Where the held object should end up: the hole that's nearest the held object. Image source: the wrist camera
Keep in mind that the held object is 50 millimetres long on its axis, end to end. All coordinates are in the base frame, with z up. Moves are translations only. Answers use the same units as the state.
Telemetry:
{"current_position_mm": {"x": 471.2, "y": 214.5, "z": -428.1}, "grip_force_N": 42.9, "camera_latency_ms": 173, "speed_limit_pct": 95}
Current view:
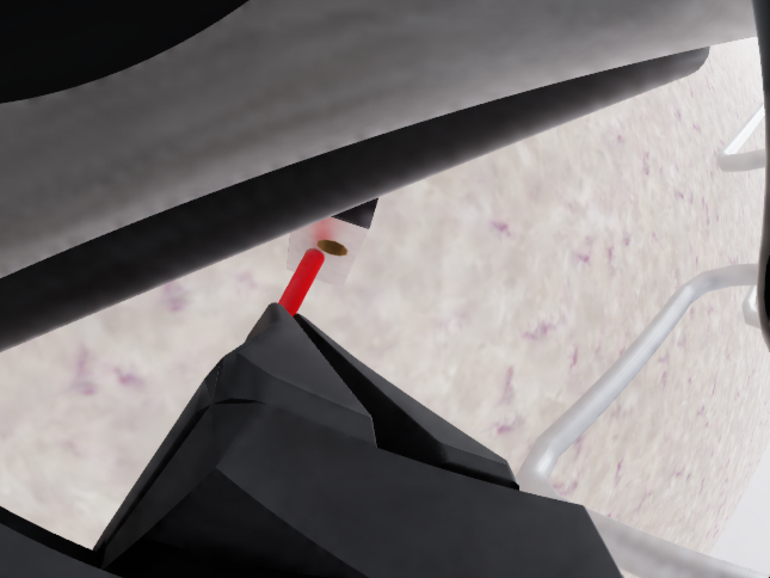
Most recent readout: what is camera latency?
173 ms
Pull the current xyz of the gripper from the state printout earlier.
{"x": 471.2, "y": 214.5, "z": -428.1}
